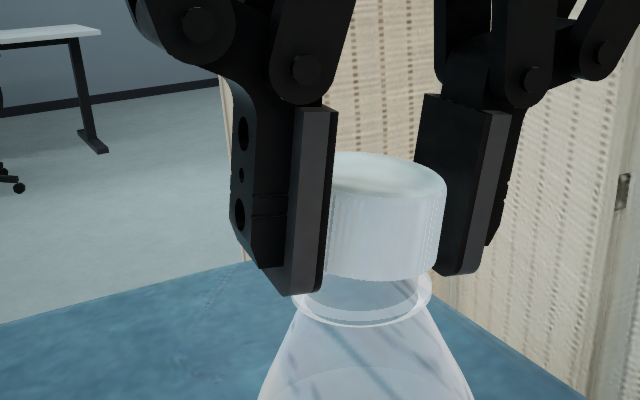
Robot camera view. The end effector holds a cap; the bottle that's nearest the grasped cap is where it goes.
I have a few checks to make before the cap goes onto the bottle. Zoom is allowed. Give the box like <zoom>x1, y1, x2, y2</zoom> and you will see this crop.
<zoom>210, 80, 510, 380</zoom>
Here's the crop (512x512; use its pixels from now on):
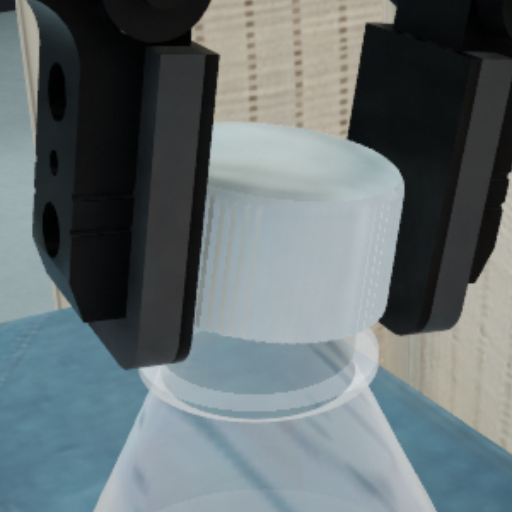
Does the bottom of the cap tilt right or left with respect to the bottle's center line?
left
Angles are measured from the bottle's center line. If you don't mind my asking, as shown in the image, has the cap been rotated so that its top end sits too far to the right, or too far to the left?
Its top end sits 8° too far to the right.
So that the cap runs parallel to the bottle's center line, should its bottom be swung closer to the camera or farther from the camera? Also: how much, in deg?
1° farther
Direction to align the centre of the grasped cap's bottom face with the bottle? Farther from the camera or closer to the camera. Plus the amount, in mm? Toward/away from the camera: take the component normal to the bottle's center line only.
0.2 mm closer
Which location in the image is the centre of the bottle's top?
[256, 343]
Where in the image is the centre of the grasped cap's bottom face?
[259, 285]
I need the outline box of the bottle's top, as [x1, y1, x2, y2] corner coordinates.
[136, 290, 379, 407]
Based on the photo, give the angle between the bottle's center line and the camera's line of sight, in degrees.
62
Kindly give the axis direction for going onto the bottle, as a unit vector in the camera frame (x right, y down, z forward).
[0.05, 0.93, 0.35]
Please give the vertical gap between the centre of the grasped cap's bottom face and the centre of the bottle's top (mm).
8.3
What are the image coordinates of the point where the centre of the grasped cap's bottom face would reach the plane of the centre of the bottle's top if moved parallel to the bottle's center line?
[260, 342]
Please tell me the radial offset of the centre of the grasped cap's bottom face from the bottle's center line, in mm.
0.6
